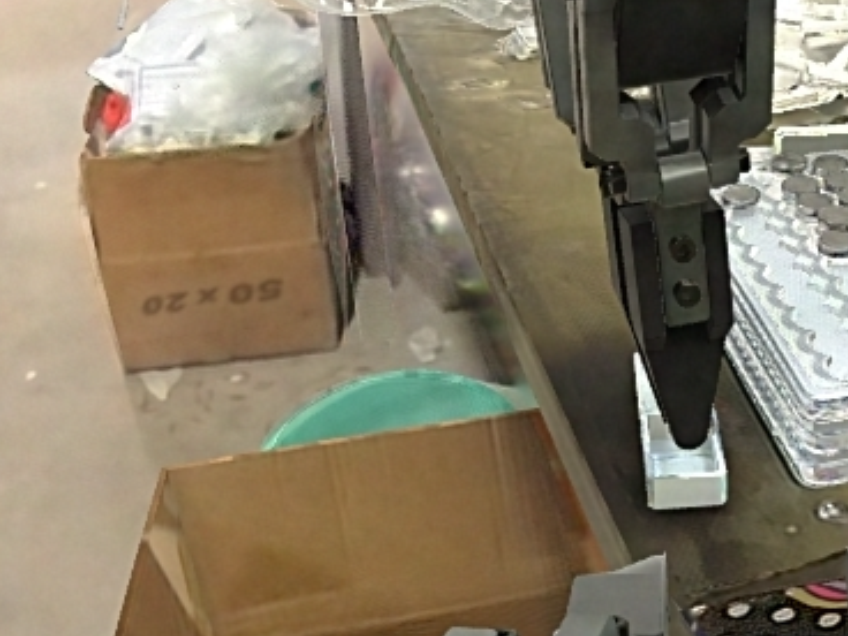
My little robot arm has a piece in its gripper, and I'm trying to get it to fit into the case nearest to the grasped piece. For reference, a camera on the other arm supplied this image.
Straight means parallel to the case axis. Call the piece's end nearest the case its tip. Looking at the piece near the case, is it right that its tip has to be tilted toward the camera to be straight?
No
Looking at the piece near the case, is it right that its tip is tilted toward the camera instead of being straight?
Yes
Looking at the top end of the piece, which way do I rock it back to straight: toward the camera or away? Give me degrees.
Toward the camera, 7°
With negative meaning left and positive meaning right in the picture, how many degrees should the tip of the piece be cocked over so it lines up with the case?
-6°
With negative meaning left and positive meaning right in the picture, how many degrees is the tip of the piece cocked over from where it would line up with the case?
6°
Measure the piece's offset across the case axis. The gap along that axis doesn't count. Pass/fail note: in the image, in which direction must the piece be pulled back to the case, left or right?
Left
